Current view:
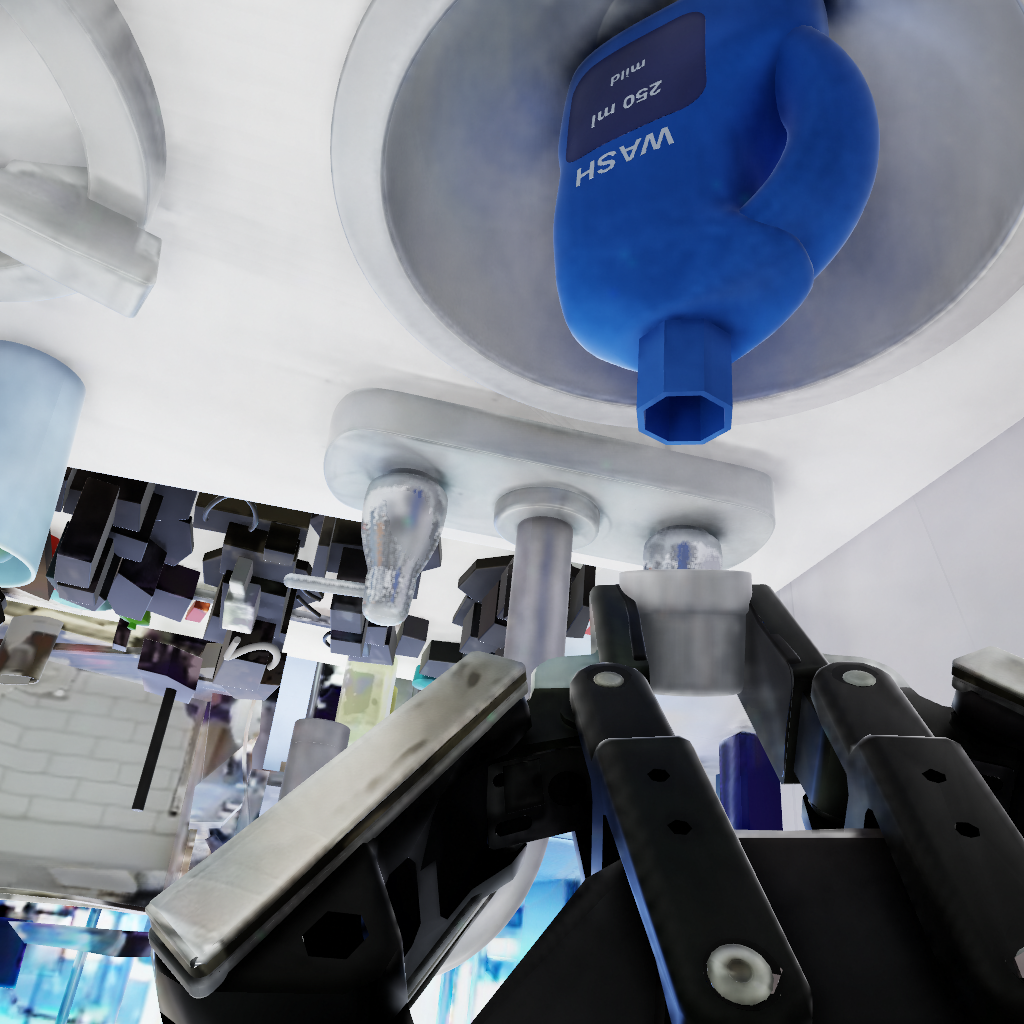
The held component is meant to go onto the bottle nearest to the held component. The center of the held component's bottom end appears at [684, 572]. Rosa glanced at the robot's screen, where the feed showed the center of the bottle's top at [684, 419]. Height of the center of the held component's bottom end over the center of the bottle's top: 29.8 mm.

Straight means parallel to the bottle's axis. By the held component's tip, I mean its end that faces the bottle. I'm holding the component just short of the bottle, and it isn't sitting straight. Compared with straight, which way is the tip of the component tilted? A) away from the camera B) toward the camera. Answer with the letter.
B
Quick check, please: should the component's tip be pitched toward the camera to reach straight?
No
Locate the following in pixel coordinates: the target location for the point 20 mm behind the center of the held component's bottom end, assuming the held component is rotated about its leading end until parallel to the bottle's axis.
[684, 670]
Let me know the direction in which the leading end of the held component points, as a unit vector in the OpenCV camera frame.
[0.01, -0.99, 0.12]
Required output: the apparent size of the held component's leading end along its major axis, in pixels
132 px
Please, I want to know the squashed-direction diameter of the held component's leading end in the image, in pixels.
7 px
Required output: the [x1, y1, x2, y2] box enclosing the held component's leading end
[619, 569, 751, 575]
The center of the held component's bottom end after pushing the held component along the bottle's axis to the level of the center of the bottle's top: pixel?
[683, 445]
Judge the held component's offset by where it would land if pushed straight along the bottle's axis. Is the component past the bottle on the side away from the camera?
Yes
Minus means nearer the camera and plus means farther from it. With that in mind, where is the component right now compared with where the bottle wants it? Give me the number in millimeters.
+9 mm
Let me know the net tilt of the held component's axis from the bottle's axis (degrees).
22 deg
